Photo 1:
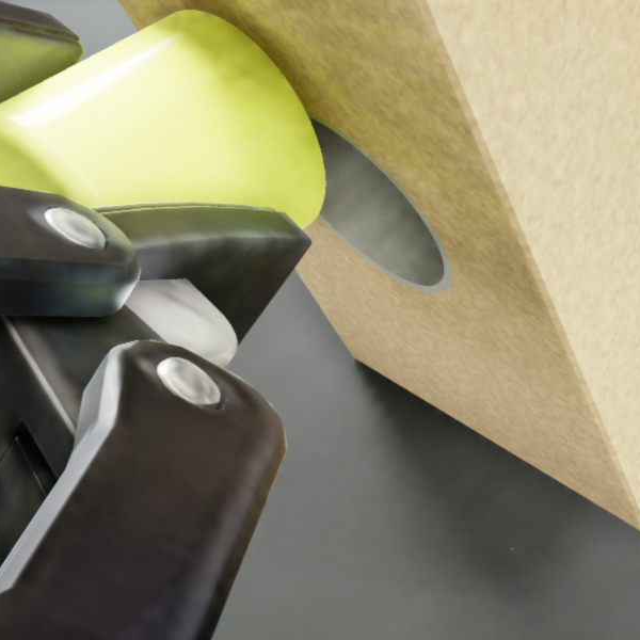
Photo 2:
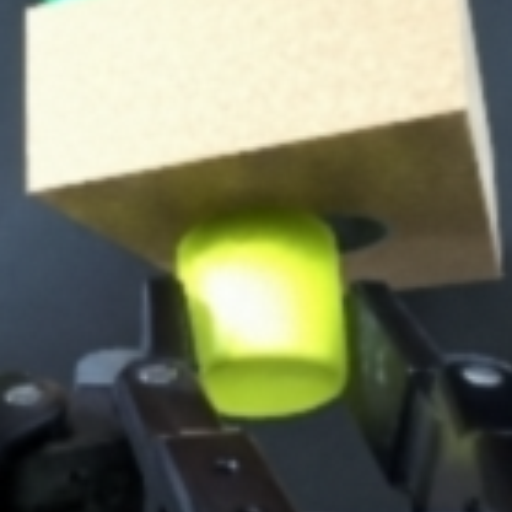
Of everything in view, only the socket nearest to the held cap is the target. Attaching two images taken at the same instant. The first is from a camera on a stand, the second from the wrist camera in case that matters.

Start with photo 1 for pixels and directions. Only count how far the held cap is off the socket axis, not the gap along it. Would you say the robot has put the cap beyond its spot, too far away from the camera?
No
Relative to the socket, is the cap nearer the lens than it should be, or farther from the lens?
Nearer
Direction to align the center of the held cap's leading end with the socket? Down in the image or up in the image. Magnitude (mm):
down, 17 mm
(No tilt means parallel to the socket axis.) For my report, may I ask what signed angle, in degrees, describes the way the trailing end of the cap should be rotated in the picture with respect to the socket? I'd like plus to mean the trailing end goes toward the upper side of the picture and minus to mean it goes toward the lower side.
-9°
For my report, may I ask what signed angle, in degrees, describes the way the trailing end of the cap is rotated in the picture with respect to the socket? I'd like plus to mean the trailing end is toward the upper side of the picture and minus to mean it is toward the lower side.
+9°
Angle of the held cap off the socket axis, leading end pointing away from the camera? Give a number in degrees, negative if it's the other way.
14
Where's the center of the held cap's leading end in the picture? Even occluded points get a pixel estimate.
(238, 124)
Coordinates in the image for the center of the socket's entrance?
(355, 201)
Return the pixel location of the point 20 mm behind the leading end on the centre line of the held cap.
(112, 200)
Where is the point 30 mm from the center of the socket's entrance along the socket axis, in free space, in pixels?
(197, 358)
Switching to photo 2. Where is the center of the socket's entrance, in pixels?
(309, 238)
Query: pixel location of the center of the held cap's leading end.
(255, 251)
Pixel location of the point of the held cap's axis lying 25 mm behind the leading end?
(263, 366)
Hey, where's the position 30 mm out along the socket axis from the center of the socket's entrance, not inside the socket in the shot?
(316, 379)
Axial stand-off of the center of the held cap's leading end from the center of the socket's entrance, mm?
6 mm
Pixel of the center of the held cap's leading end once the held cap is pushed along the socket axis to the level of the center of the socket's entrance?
(254, 222)
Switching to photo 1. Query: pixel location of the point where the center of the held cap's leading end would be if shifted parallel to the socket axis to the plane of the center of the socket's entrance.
(270, 95)
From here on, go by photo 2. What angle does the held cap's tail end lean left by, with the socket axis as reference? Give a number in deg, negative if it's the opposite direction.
-1
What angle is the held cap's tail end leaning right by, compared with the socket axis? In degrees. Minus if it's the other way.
1
